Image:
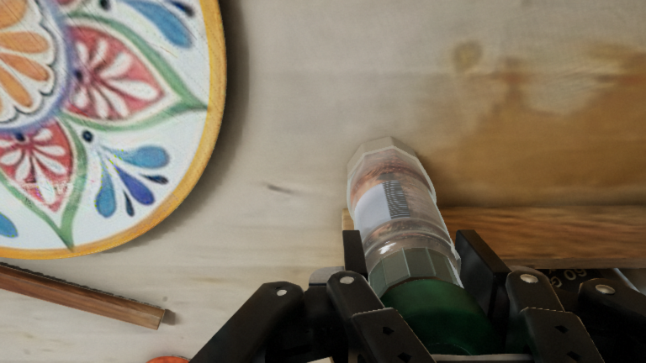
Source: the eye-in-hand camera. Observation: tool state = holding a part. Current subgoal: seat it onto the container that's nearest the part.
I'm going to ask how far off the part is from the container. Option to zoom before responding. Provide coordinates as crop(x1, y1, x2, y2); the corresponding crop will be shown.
crop(360, 193, 530, 363)
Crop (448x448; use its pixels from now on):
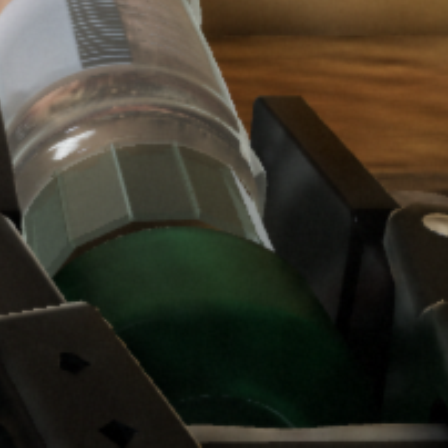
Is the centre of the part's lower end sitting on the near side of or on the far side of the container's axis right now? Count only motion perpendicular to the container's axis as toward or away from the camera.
Near side
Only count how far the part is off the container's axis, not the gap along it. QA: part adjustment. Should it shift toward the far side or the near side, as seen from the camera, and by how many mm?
Far side, 2 mm
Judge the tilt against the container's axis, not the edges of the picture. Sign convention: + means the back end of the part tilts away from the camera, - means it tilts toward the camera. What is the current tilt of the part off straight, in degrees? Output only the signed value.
-9
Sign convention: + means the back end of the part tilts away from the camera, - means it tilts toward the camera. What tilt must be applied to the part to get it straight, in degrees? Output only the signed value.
+9
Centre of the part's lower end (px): [169, 360]
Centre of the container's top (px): [157, 307]
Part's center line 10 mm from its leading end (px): [187, 417]
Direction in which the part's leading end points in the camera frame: [0.02, -0.33, 0.94]
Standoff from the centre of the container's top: 10 mm
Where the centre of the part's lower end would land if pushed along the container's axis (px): [153, 298]
